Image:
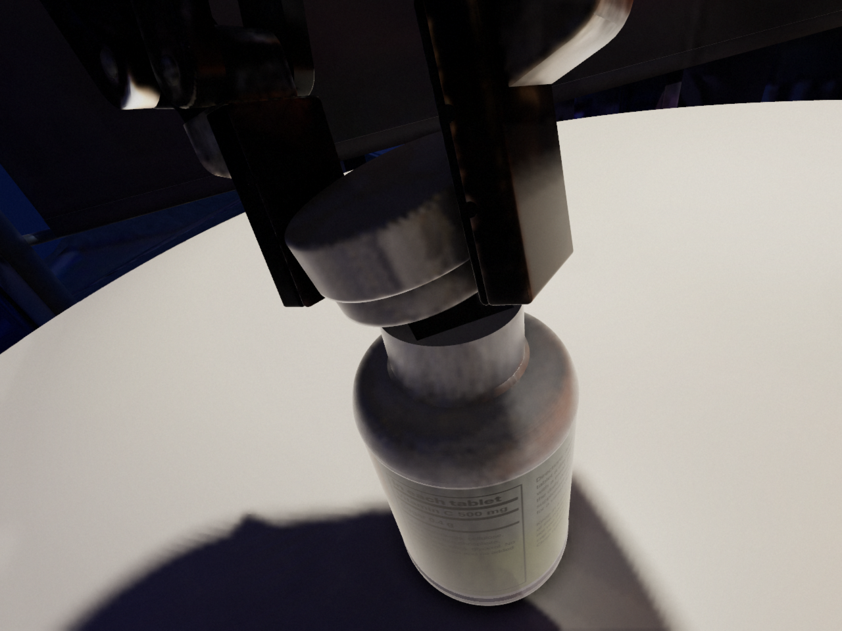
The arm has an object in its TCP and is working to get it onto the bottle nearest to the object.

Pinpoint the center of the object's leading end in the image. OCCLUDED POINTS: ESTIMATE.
(425, 261)
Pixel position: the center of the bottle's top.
(447, 297)
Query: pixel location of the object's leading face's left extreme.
(341, 296)
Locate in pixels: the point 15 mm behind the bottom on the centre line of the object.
(390, 189)
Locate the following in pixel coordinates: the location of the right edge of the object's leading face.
(517, 223)
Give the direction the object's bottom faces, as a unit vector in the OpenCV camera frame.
[0.40, 0.74, 0.54]
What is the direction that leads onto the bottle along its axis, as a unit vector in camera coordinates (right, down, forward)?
[0.17, 0.79, 0.58]
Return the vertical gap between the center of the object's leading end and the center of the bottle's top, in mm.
12 mm
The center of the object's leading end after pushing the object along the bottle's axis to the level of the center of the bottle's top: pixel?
(435, 313)
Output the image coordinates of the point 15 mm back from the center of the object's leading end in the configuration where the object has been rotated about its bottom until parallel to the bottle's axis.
(410, 183)
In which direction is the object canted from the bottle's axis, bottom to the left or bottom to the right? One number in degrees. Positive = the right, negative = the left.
14
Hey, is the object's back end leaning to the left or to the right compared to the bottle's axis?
Left
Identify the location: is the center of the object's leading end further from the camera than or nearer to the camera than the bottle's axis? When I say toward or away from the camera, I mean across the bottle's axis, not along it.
Nearer
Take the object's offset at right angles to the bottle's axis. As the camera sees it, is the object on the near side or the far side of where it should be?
the near side
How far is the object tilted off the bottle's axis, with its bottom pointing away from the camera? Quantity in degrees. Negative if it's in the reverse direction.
-1
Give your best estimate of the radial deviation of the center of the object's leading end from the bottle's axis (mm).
6 mm
